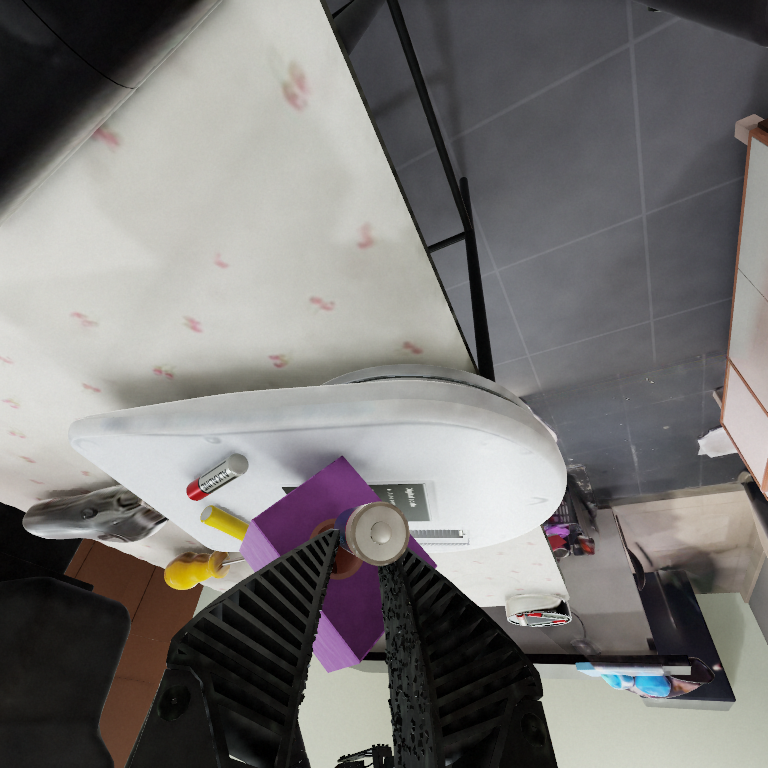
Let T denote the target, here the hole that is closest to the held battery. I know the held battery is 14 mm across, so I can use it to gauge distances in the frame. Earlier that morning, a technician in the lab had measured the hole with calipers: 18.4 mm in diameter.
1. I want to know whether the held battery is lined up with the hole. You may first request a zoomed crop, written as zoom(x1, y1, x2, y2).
zoom(270, 410, 490, 630)
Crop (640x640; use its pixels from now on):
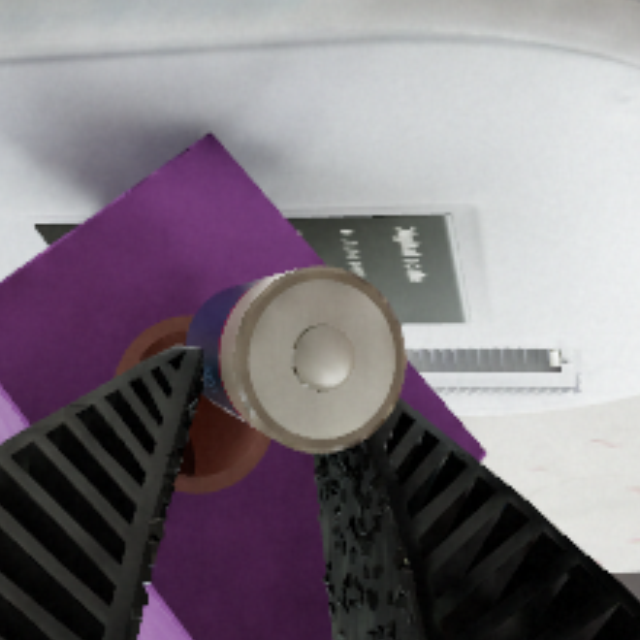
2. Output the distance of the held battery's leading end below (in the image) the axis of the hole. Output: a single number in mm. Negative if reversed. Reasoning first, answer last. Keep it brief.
Leading end at (244, 347), hole at (195, 400)
Gap along the axis ≈ 20.0 mm
Pushed straight in, it lands at (194, 398)
Its miss has a component of 1.5 px toward the top of the picture
Scale that way ≈ 7.91 px/mm
Offset = 1.5 / 7.91 = 0.2 mm
Final answer: -0.2
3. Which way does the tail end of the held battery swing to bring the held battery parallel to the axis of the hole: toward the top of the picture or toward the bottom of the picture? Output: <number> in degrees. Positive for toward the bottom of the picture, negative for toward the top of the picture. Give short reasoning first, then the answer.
Leading end at (244, 347)
50 mm back along its center line: (324, 358)
If it were straight, that would be at (429, 155)
The difference has a component of 199.8 px toward the bottom of the picture
At about 11.38 px/mm, that's 199.8 / 11.38 = 17.6 mm
Its tail end leans asin(17.6 / 50) = 21° that way, so its leading end points toward the top of the picture
Final answer: -21
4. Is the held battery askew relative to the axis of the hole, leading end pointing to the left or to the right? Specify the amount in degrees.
Right, 9 degrees
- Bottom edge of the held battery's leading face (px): (238, 411)
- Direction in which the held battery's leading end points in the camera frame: [-0.20, 0.32, 0.93]
